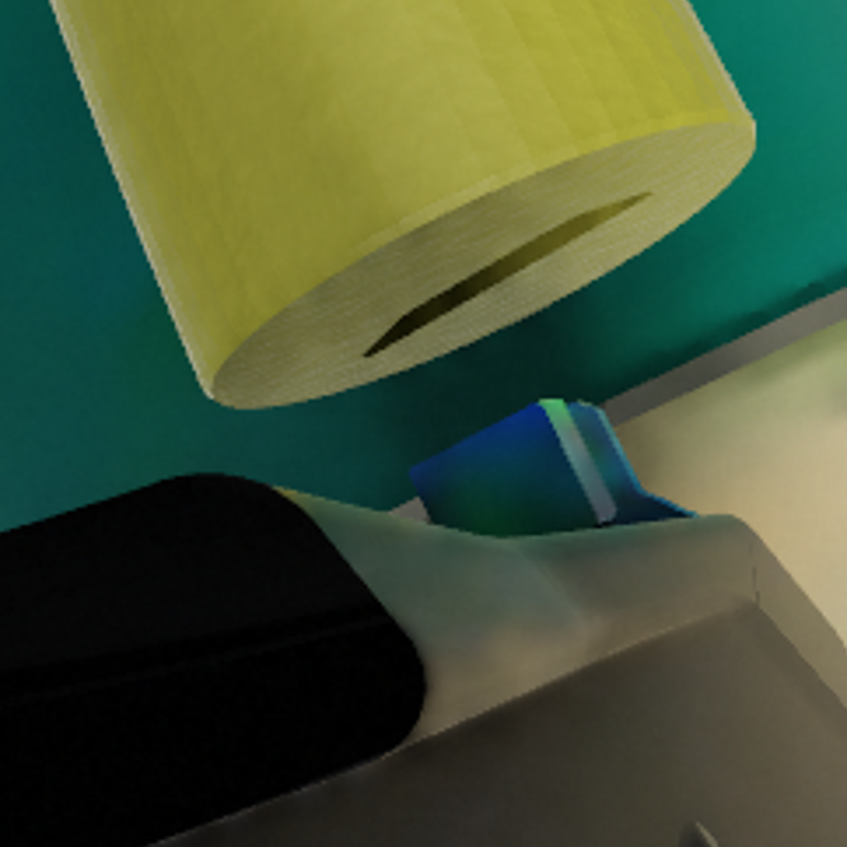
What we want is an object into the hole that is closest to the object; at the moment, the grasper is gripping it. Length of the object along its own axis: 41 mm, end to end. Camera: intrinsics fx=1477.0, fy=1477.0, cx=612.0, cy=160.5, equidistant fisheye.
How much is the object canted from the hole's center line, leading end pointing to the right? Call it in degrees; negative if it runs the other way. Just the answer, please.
0.0

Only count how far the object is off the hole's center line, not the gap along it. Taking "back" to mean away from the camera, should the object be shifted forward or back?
back

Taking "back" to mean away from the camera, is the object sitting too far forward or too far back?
too far forward

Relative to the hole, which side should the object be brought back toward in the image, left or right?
Right

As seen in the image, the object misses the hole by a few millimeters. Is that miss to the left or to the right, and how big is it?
To the left, 4.1 mm
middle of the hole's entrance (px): [489, 277]
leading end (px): [486, 432]
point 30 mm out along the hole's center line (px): [710, 720]
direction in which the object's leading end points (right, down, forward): [-0.44, -0.87, 0.22]
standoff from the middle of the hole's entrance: 9.3 mm
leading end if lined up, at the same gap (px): [555, 413]
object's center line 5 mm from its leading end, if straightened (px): [526, 513]
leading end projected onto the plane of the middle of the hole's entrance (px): [416, 284]
